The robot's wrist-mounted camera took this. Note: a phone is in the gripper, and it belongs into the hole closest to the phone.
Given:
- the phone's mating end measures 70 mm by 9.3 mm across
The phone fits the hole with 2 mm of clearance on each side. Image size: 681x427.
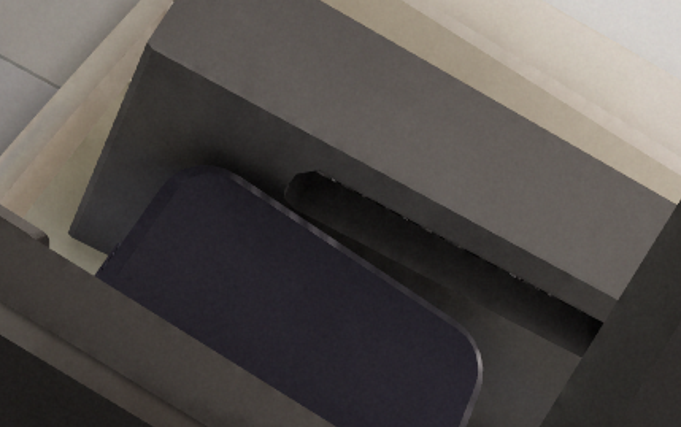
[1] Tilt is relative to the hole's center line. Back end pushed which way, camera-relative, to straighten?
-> Toward the camera.
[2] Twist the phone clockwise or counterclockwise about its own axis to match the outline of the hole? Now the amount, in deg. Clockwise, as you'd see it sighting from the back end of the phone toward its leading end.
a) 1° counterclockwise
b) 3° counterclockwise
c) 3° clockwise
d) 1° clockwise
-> b
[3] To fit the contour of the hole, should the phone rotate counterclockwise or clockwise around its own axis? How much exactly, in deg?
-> 3° counterclockwise
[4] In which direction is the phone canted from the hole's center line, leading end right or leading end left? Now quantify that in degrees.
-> 9° right
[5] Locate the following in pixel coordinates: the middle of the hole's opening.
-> (461, 272)
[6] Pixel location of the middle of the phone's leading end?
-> (344, 251)
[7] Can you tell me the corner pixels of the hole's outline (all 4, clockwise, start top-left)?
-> (304, 163), (640, 342), (597, 366), (277, 199)
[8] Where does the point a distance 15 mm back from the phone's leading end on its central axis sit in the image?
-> (308, 318)
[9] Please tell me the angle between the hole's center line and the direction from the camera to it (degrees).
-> 55
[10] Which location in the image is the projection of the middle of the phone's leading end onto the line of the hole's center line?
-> (458, 286)
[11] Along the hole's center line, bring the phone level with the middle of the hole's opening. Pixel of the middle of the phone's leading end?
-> (349, 237)
